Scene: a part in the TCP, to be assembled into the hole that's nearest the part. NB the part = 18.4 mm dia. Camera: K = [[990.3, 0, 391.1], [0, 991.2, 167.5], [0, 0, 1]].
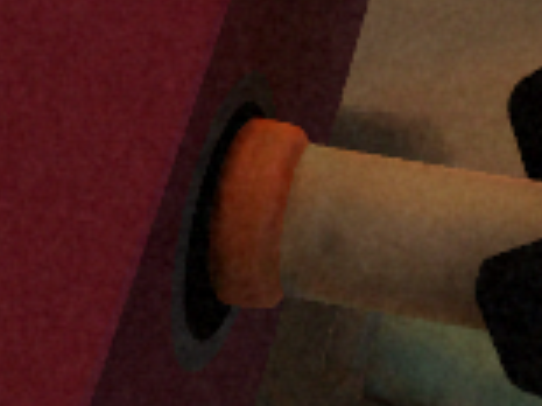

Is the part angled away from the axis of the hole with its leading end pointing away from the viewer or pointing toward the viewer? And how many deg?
1° away
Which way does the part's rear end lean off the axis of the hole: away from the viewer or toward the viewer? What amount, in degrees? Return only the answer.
1° toward
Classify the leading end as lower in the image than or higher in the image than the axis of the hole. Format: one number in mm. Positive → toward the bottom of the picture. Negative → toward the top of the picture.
-1
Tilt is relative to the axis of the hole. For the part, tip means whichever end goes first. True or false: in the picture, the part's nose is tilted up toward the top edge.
False
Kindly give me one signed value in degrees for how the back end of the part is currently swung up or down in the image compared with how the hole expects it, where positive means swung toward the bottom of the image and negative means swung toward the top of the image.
-2°
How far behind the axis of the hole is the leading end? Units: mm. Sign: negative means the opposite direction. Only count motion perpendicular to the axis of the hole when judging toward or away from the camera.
-2
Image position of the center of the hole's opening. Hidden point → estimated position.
(230, 221)
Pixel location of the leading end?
(233, 208)
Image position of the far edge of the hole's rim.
(259, 226)
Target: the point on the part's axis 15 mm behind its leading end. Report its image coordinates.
(382, 232)
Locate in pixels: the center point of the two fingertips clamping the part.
(507, 232)
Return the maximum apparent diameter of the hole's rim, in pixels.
245
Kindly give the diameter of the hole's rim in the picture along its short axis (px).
66
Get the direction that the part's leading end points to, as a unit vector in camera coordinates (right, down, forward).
[-0.98, -0.15, 0.13]
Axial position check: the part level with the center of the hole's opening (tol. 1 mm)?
Yes
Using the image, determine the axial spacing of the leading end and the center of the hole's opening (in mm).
1
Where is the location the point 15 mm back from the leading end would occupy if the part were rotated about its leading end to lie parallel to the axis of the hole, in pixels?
(381, 239)
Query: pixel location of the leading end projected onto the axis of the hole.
(235, 222)
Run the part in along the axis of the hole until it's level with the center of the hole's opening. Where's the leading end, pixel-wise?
(228, 207)
